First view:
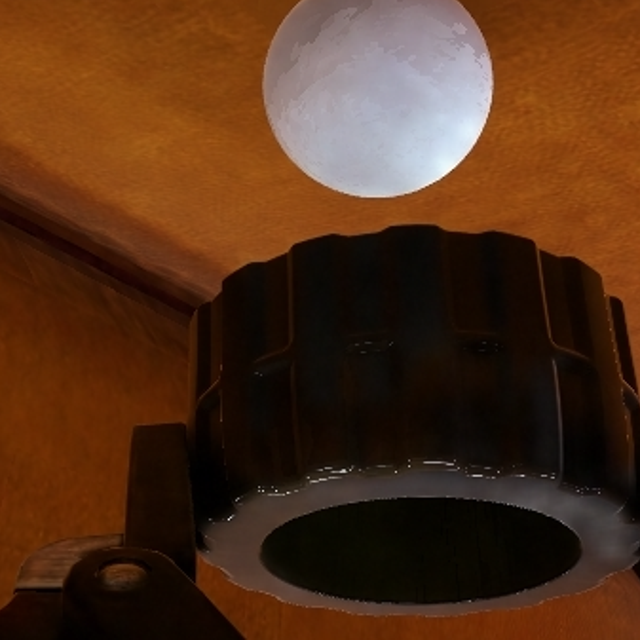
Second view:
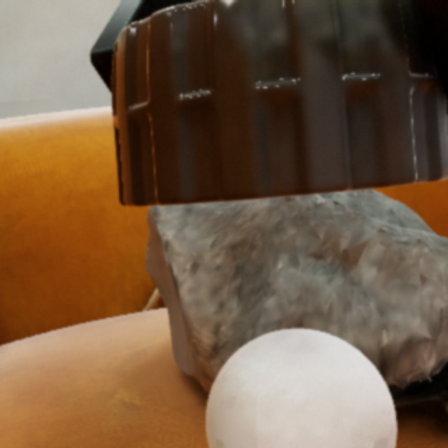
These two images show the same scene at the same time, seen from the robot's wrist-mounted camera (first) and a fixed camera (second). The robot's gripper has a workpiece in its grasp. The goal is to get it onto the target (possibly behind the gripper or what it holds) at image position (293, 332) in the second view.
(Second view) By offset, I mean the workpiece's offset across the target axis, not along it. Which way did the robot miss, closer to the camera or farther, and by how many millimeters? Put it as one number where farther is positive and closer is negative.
-2.6 mm
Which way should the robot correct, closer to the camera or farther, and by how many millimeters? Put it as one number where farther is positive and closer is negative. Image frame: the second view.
+2.6 mm
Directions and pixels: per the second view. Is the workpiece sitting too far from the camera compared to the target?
No
